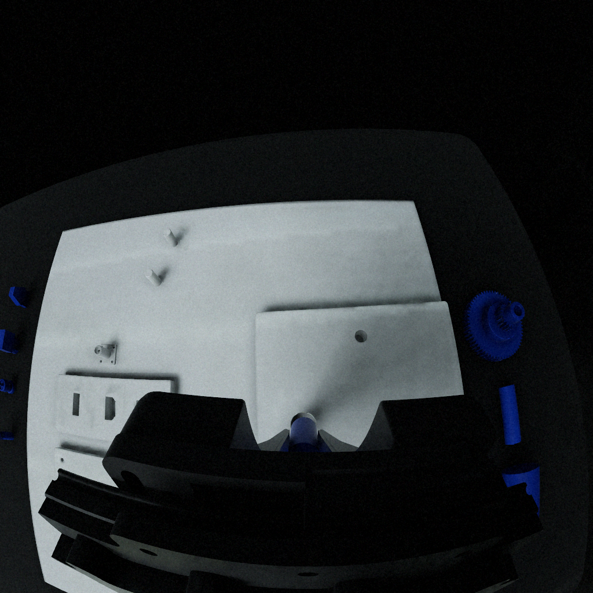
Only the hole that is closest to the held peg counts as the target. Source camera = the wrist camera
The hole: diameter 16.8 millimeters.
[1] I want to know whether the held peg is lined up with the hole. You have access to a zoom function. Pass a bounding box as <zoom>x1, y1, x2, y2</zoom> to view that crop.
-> <zoom>250, 390, 350, 490</zoom>
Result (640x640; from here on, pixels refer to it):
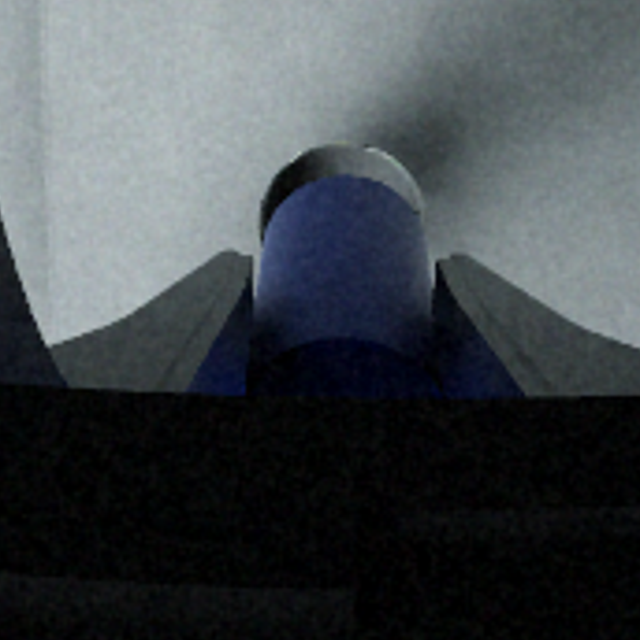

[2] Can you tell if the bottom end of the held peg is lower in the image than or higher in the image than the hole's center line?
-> Lower

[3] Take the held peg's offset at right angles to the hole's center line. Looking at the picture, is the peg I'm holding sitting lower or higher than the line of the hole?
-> lower

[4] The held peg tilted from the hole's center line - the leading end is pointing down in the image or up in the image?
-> Up

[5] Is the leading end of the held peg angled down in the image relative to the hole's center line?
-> No

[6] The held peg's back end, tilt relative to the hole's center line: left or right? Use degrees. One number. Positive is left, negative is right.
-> 1

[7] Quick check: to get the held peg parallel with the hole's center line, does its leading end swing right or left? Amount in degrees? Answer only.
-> Left, 1°
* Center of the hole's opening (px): [342, 223]
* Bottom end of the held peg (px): [345, 249]
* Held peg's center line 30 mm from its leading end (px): [343, 351]
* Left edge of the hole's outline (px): [259, 223]
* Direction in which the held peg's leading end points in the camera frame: [0.03, 0.14, 0.99]
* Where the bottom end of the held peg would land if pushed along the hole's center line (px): [343, 245]
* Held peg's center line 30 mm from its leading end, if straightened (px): [350, 263]
